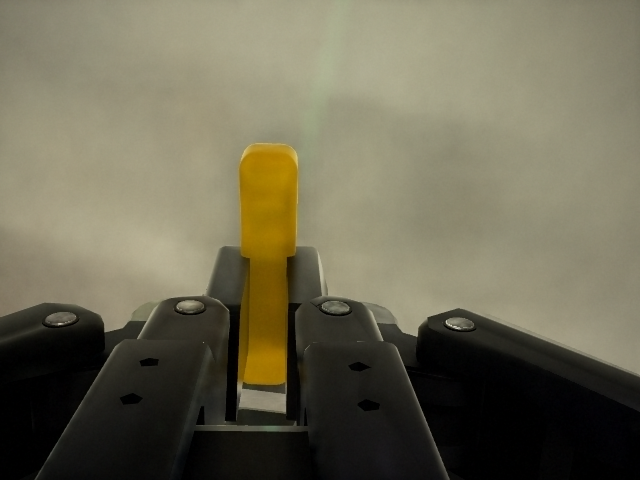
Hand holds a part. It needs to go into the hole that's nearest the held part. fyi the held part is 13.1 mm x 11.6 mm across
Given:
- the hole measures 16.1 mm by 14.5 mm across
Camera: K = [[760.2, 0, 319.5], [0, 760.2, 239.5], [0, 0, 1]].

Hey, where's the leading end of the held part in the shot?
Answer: (265, 374)
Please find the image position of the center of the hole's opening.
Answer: (257, 427)
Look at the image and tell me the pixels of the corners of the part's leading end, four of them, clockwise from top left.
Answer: (245, 359), (289, 361), (286, 390), (240, 388)
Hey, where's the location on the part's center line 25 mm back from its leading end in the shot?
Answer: (266, 274)
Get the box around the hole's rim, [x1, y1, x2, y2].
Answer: [213, 407, 298, 449]
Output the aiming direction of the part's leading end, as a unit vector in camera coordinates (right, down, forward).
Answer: [-0.04, 0.91, 0.40]
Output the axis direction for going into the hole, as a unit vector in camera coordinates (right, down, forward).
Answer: [-0.04, 0.97, 0.23]
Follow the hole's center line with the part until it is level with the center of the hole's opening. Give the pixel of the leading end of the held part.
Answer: (264, 411)
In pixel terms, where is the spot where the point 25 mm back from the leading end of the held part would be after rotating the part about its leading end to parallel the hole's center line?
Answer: (268, 266)
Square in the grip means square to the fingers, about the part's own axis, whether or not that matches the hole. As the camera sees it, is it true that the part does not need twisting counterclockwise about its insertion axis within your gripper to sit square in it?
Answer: No
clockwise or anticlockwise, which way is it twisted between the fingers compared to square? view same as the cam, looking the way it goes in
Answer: clockwise
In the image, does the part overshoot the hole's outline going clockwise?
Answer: No.
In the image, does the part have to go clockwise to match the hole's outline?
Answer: Yes.
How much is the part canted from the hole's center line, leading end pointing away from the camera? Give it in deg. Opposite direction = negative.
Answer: 11
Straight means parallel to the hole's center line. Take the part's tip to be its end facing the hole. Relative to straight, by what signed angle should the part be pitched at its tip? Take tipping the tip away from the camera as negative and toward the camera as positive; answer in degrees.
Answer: +11°
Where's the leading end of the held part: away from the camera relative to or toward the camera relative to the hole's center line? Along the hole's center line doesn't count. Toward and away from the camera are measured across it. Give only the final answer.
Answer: Away
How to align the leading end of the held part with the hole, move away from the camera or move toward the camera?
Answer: Toward
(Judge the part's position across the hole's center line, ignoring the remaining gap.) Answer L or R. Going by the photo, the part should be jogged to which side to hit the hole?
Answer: L
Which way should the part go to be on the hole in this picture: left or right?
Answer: left
